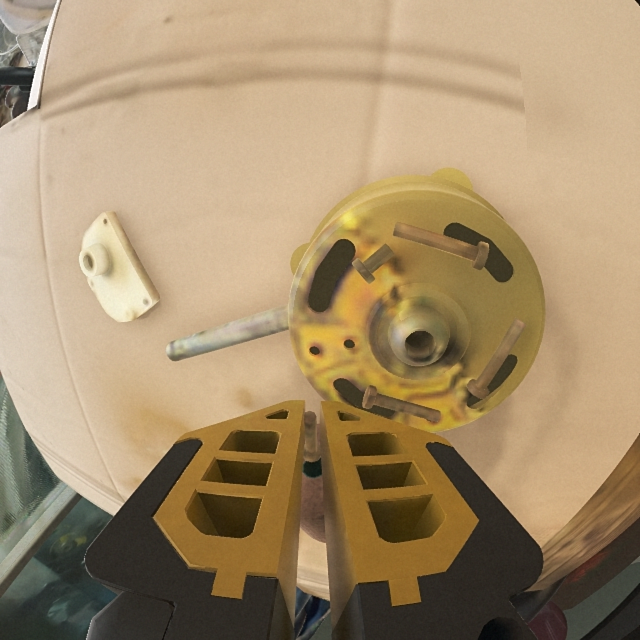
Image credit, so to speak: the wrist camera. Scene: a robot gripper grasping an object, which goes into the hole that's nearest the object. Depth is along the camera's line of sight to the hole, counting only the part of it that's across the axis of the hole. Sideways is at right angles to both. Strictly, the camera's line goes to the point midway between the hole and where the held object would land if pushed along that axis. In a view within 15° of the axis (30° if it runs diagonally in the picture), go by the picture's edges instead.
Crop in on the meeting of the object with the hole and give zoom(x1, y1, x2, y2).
zoom(260, 380, 370, 490)
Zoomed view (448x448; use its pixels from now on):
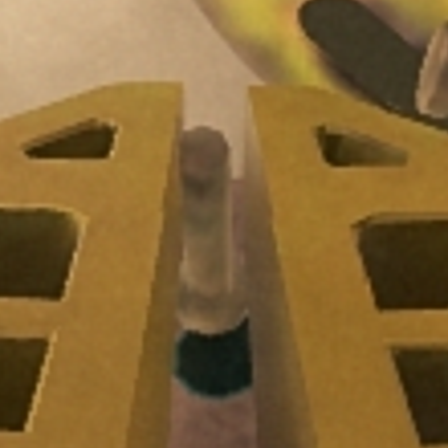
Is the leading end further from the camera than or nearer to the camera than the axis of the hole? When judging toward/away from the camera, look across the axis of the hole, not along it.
further
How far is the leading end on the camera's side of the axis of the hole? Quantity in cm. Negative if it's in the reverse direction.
-0.23
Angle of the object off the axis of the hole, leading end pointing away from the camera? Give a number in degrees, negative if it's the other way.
10.7
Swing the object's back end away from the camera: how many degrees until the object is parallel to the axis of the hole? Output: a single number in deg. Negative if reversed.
10.7
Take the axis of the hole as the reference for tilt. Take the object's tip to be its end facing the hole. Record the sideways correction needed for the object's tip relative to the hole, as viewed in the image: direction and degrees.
Right, 10.9°
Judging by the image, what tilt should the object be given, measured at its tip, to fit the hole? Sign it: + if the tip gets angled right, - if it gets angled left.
10.9°
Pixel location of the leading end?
(210, 299)
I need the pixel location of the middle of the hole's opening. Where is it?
(222, 354)
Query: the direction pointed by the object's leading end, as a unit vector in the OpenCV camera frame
[0.00, 0.75, 0.66]
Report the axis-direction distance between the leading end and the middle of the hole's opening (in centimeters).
0.48
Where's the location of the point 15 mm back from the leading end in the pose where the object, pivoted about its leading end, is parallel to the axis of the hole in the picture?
(155, 200)
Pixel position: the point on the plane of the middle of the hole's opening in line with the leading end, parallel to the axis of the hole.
(226, 326)
